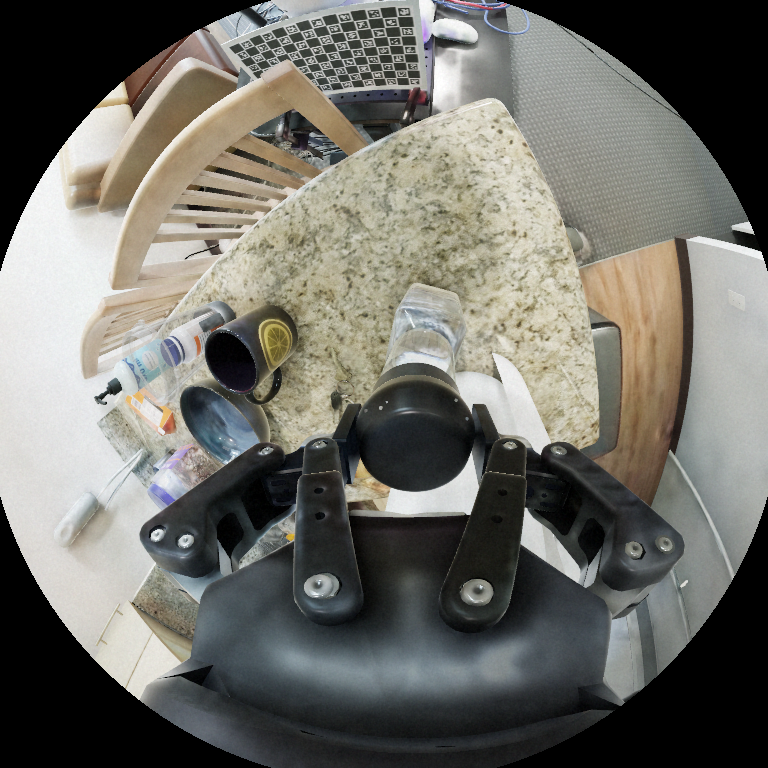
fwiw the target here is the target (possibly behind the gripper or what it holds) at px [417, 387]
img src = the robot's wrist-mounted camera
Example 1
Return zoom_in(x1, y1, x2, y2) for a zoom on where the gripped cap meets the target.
zoom_in(330, 320, 510, 500)
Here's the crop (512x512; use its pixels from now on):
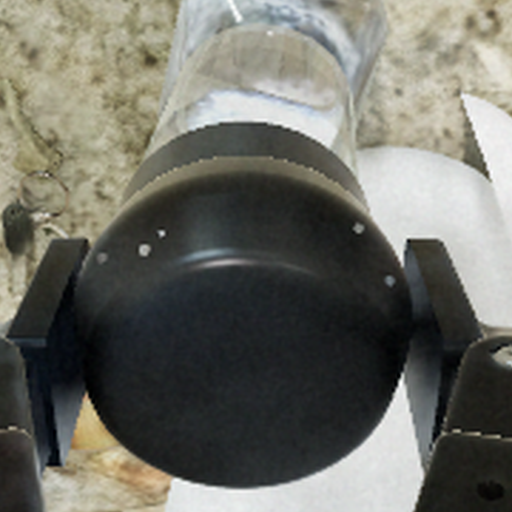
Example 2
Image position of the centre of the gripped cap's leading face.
(243, 240)
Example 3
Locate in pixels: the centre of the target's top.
(248, 192)
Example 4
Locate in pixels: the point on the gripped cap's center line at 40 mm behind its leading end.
(240, 383)
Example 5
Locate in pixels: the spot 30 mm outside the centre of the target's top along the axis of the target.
(231, 282)
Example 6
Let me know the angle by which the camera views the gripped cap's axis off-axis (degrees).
31°
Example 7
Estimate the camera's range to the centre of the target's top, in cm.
15.9 cm
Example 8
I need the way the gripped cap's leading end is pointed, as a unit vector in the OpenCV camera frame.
[0.11, -0.44, 0.89]
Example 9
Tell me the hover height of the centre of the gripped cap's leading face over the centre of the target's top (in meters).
0.0164 m
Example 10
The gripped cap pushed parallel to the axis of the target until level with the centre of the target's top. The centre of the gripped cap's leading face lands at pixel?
(251, 194)
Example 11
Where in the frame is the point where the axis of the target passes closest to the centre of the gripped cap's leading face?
(239, 237)
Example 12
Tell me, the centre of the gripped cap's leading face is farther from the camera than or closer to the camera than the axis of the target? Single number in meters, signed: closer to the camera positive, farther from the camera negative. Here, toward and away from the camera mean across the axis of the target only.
-0.0003
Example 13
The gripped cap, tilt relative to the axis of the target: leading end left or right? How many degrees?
left, 5°
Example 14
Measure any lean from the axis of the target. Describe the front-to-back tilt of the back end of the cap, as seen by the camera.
Leaning toward the camera
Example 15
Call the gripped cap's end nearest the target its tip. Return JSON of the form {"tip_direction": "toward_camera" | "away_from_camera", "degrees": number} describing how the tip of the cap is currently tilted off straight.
{"tip_direction": "away_from_camera", "degrees": 5}
